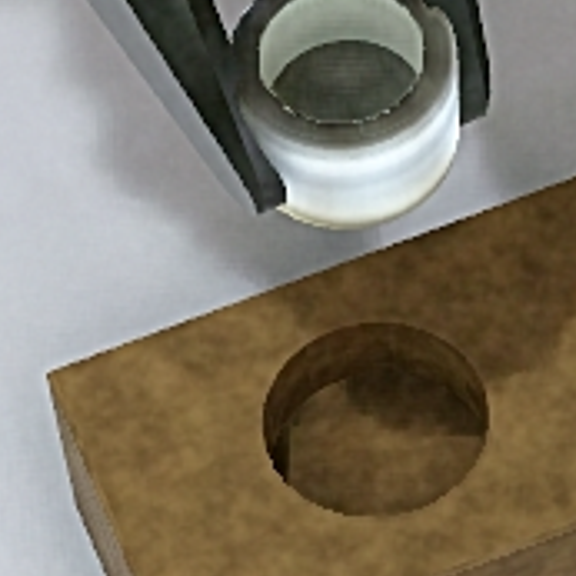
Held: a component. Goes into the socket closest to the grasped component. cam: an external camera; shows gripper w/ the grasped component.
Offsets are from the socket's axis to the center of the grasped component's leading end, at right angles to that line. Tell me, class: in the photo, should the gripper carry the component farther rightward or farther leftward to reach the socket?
It should carry it farther leftward.
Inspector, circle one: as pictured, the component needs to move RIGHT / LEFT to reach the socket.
Left
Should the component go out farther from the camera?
No
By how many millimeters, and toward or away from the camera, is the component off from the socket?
5.4 mm away from the camera.
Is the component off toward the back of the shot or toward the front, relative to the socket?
Toward the back
